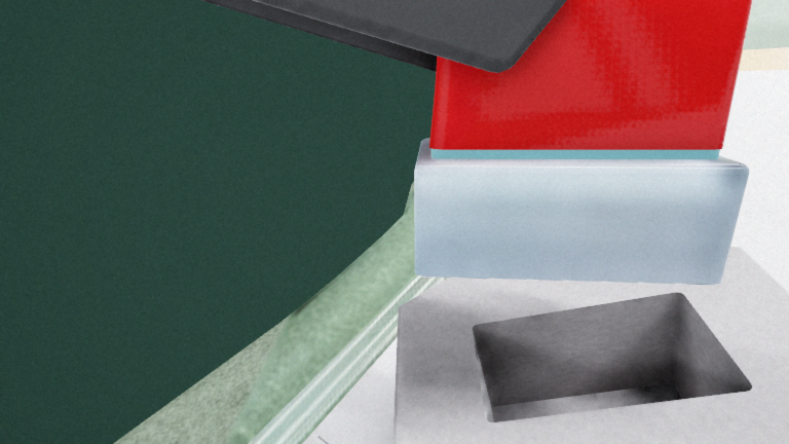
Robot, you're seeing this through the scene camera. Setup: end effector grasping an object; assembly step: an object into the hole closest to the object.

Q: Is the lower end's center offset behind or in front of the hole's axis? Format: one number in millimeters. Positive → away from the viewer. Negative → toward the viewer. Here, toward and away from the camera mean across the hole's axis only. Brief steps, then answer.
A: Lower end at (547, 250), hole at (591, 352)
Gap along the axis ≈ 30.1 mm
Pushed straight in, it lands at (559, 364)
Its miss has a component of 12.6 px toward the viewer
Scale that way ≈ 3.88 px/mm
Offset = 12.6 / 3.88 = 3.2 mm
Final answer: -3.2
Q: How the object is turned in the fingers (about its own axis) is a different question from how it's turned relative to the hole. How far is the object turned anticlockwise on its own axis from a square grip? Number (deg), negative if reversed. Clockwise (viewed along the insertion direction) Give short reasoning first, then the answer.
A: Across its lower end, its midline runs from (417, 247) to (683, 253)
Square in the fingers, that would run from (417, 247) to (683, 253)
So it's rolled about 0°
Final answer: 0
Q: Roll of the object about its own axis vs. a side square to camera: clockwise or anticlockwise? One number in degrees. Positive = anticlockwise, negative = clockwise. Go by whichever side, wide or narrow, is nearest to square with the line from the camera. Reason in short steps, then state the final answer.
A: Across its lower end, its midline runs from (417, 247) to (683, 253)
Square to the camera, that would run from (423, 236) to (697, 267)
So it's rolled about 14° anticlockwise
Final answer: 14
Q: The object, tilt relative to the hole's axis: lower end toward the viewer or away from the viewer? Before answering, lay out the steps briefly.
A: If it were straight, the object would be seen about 52° from end-on
It's seen about 67° from end-on
Its tail end leans 67 - 52 = 15° away from the viewer, so its lower end points toward the viewer
Final answer: Toward
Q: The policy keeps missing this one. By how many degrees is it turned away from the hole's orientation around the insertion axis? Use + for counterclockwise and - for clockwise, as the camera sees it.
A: -2°
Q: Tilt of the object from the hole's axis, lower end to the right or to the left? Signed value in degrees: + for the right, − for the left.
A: -10
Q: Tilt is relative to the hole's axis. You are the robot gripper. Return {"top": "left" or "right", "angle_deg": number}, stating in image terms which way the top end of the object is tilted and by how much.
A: {"top": "right", "angle_deg": 10}
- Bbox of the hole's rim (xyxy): [471, 291, 756, 423]
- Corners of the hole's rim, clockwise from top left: (471, 325), (681, 291), (756, 390), (486, 423)
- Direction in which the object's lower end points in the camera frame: [0.02, 0.94, 0.34]
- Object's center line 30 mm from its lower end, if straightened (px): (529, 81)
